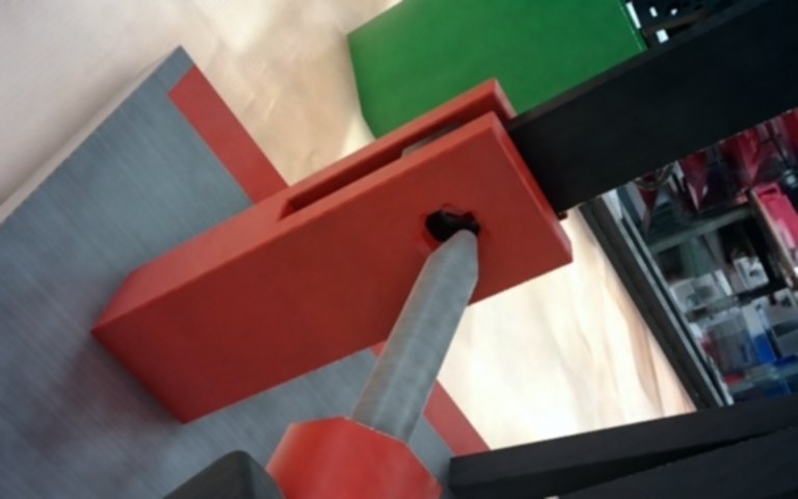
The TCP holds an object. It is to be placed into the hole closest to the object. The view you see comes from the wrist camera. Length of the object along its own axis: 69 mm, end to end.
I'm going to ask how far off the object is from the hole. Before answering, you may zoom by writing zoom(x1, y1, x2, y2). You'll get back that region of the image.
zoom(300, 70, 680, 450)
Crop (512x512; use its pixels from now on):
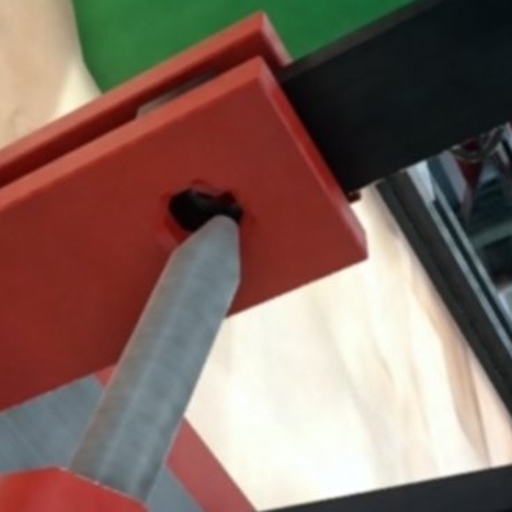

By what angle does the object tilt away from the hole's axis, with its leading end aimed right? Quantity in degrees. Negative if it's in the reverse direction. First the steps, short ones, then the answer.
Leading end at (224, 225)
20 mm back along its center line: (148, 393)
If it were straight, that would be at (212, 377)
The difference has a component of 62.0 px left
At about 13.86 px/mm, that's 62.0 / 13.86 = 4.5 mm
Its rear end leans asin(4.5 / 20) = 13° that way, so its leading end points right
So: 13

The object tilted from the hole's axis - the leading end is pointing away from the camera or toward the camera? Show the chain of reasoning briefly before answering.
Leading end at (224, 225)
20 mm back along its center line: (148, 393)
If it were straight, that would be at (212, 377)
The difference has a component of 29.4 px away from the camera
At about 10.43 px/mm, that's 29.4 / 10.43 = 2.8 mm
Its rear end leans asin(2.8 / 20) = 8° that way, so its leading end points toward the camera
So: toward

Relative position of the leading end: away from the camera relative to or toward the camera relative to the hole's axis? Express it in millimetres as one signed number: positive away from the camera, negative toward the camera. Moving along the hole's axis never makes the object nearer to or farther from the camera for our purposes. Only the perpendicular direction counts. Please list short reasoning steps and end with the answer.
Leading end at (224, 225), hole at (204, 224)
Gap along the axis ≈ 8.2 mm
Pushed straight in, it lands at (228, 177)
Its miss has a component of 48.9 px toward the camera
Scale that way ≈ 9.03 px/mm
Offset = 48.9 / 9.03 = 5.4 mm
So: -5.4

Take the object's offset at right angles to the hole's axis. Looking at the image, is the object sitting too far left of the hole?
No

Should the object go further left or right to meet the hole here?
left

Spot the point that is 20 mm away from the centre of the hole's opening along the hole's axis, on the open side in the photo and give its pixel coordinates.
(188, 358)

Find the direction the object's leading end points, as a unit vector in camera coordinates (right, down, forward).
[0.34, -0.63, 0.70]

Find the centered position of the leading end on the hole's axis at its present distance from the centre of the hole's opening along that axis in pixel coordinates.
(198, 274)

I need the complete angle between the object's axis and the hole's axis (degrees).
15
